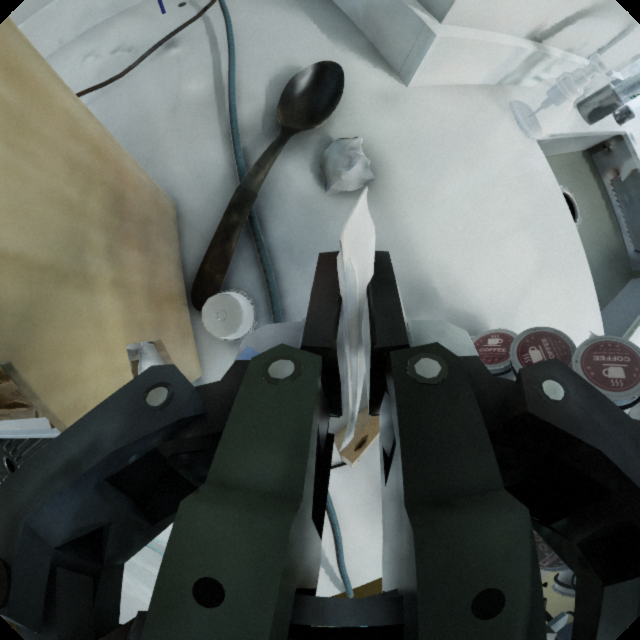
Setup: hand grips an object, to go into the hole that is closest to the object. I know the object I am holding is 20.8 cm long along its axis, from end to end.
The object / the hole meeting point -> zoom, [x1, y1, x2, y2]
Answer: [300, 390, 400, 490]
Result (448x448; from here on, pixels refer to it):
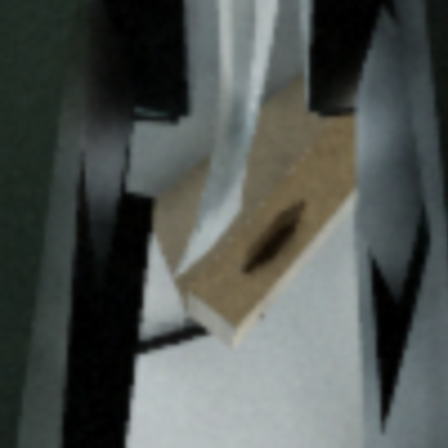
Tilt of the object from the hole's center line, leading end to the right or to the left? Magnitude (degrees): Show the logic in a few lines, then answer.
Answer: Leading end at (208, 245)
50 mm back along its center line: (209, 191)
If it were straight, that would be at (213, 167)
The difference has a component of 5.1 px to the left
At about 7.19 px/mm, that's 5.1 / 7.19 = 0.7 mm
Its rear end leans asin(0.7 / 50) = 1° that way, so its leading end points to the right
=> 1° right
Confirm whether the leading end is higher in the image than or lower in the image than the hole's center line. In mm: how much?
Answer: 1.4 mm lower
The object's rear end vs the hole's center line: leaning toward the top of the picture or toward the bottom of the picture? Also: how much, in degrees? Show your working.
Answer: Leading end at (208, 245)
50 mm back along its center line: (209, 191)
If it were straight, that would be at (213, 167)
The difference has a component of 24.2 px toward the bottom of the picture
At about 6.78 px/mm, that's 24.2 / 6.78 = 3.6 mm
Its rear end leans asin(3.6 / 50) = 4° that way, so its leading end points toward the top of the picture
=> 4° down
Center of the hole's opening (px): (274, 238)
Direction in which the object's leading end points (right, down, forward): [0.08, 0.54, 0.84]
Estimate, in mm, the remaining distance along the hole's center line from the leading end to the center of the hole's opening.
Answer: Hard to tell when looking along the axis: roughly 0 to 17 mm. A side view would settle it.
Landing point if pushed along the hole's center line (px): (208, 248)
